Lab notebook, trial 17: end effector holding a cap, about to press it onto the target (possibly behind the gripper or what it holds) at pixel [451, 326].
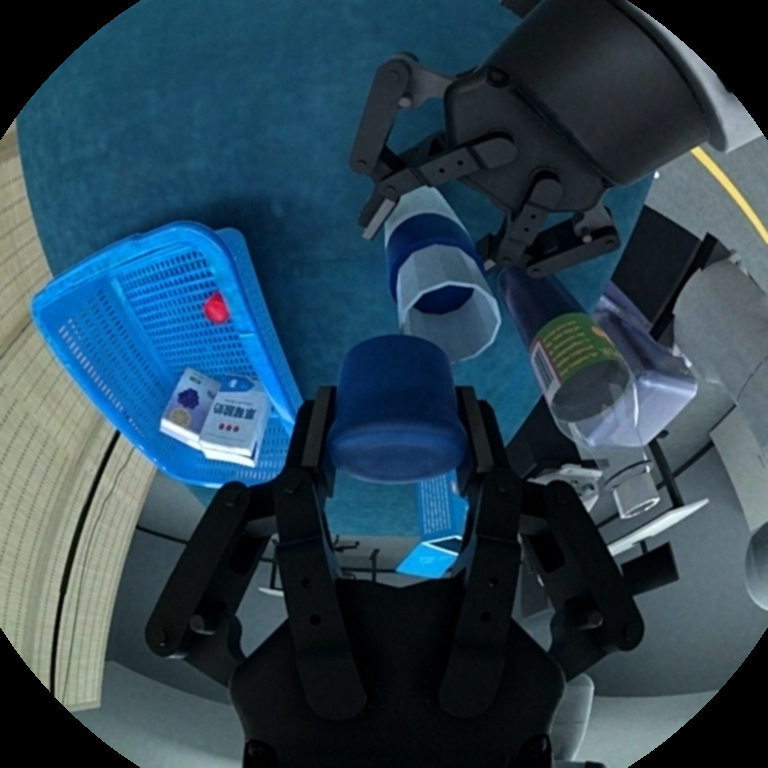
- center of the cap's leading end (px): (395, 374)
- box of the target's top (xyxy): [399, 280, 501, 364]
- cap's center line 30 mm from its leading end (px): (396, 441)
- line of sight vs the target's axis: 38°
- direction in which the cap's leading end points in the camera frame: [0.00, -0.80, 0.61]
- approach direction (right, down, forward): [0.00, -0.73, 0.68]
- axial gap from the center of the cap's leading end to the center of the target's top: 5.8 mm
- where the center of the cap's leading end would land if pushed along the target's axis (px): (395, 365)
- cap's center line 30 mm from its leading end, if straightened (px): (397, 437)
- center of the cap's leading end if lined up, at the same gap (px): (453, 336)
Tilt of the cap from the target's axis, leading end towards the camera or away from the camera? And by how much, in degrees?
towards, 6°
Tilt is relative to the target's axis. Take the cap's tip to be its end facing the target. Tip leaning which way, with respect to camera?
Toward the camera.
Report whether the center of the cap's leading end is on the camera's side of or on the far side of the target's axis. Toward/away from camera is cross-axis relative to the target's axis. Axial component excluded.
far side
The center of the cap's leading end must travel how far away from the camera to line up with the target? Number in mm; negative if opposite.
-16.0
